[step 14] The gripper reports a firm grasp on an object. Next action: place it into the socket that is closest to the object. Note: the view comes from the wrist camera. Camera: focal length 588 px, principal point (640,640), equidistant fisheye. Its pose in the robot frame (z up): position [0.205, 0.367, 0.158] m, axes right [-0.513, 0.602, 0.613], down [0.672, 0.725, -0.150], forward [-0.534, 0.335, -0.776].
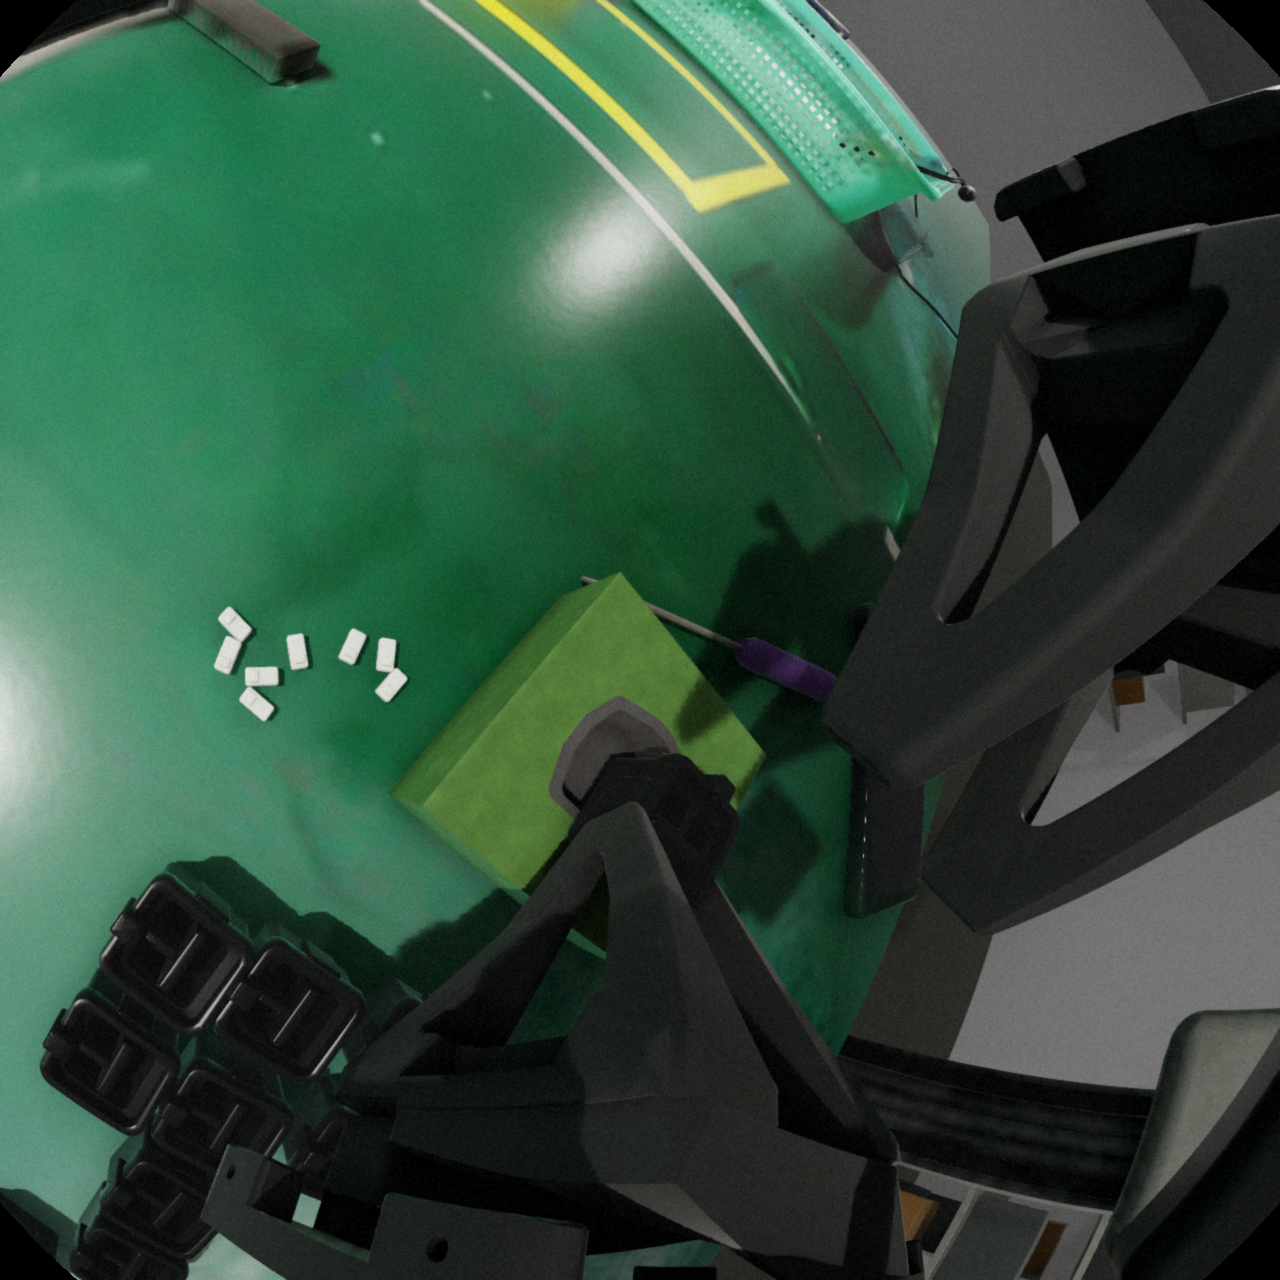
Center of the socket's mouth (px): (626,783)
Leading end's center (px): (622,825)
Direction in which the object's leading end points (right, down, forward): [-0.66, 0.14, 0.73]
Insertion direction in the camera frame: [-0.61, 0.15, 0.78]
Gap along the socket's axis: 1.8 mm
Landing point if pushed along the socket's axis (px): (618,824)
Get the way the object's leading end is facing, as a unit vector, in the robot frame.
[0.04, -0.05, -1.00]
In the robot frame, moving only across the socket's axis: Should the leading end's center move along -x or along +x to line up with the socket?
-x
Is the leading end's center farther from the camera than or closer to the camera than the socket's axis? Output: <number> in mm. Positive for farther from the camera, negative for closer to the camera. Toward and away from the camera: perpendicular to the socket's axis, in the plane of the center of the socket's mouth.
-0.8
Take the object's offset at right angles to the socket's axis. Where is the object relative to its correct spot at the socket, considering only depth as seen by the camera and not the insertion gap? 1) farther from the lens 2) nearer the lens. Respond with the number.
2
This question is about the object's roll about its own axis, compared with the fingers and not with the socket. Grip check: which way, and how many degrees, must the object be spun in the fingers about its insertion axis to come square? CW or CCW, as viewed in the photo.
CW 2°
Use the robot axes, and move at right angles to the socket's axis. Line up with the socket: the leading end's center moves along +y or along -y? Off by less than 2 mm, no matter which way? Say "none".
-y
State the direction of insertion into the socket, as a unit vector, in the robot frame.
[0.00, 0.00, -1.00]
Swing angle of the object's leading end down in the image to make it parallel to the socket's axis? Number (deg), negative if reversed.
-1
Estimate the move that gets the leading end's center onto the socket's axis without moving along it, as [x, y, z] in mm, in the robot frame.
[-9.9, -5.2, 0.0]
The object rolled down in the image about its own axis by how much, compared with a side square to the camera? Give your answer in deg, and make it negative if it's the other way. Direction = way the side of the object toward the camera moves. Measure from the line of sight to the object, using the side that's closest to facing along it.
-28
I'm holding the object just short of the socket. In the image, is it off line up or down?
down
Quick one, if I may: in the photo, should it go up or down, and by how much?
Up, 11.2 mm
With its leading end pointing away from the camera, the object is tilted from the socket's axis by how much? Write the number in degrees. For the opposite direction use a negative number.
-4
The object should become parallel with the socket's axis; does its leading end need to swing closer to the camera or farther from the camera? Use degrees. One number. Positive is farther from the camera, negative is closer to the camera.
4
